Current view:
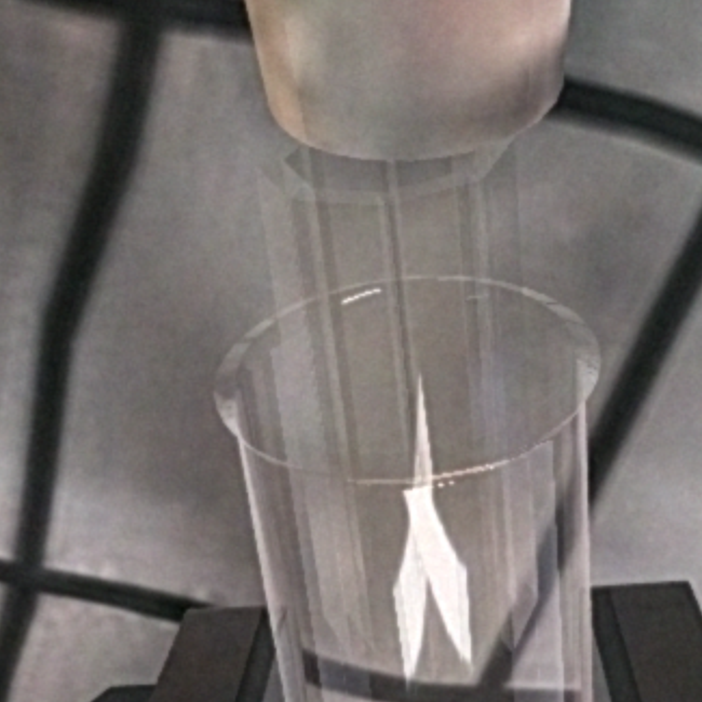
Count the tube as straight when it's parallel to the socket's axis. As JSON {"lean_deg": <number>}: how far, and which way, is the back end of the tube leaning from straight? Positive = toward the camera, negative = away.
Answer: {"lean_deg": 5}

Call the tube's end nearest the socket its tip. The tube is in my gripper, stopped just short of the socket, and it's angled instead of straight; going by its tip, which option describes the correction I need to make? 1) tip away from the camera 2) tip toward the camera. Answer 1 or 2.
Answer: 2

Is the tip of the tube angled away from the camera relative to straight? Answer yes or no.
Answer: yes

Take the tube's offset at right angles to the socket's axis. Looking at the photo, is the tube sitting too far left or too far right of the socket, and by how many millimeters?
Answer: Too far left, 1.8 mm

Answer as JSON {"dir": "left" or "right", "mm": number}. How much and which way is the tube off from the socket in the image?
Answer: {"dir": "left", "mm": 1.8}

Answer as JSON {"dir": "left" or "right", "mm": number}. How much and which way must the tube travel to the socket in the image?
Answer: {"dir": "right", "mm": 1.8}

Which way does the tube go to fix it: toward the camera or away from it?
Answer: Away from the camera, 3.1 mm.

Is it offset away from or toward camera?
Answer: Toward
